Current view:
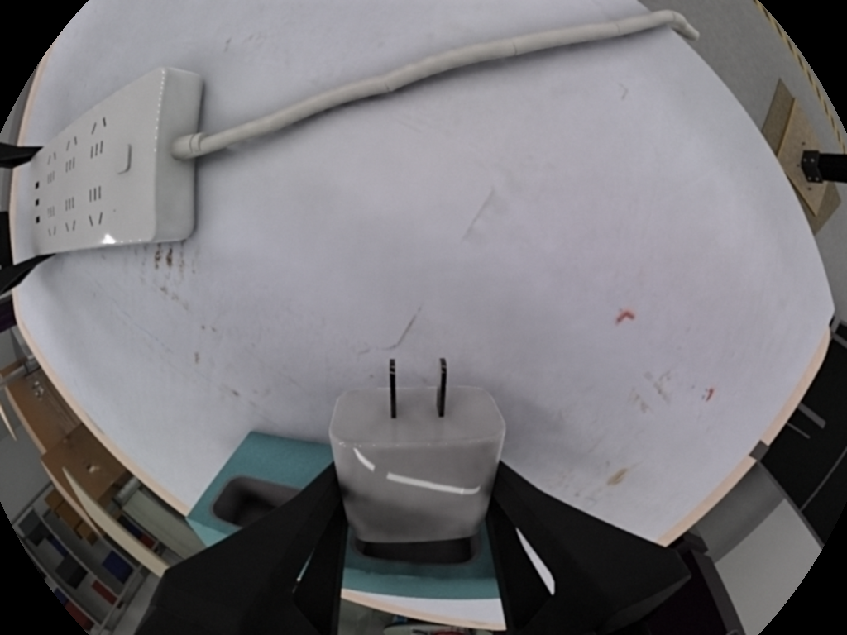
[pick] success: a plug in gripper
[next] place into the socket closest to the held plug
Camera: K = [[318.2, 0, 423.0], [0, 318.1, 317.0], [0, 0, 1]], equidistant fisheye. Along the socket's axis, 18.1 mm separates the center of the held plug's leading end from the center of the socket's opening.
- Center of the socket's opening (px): [416, 532]
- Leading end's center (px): [415, 513]
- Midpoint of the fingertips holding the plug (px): [415, 469]
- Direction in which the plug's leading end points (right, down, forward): [-0.02, 0.95, 0.32]
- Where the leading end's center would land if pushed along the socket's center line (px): [416, 537]

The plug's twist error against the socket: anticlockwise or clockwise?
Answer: The twist error is anticlockwise.

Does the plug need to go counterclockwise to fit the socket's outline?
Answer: No

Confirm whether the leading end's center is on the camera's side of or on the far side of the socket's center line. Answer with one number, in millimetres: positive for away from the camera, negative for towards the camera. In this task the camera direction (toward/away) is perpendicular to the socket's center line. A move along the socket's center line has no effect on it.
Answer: -2.6

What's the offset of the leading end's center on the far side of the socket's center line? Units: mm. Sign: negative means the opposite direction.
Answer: -2.6

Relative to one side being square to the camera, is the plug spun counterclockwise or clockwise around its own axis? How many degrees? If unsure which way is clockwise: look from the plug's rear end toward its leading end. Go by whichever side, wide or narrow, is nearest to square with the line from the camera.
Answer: 4° counterclockwise

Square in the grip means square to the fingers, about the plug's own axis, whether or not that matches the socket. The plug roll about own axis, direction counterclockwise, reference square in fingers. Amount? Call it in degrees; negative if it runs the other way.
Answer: 2

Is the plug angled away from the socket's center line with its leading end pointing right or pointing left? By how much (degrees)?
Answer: 1° left
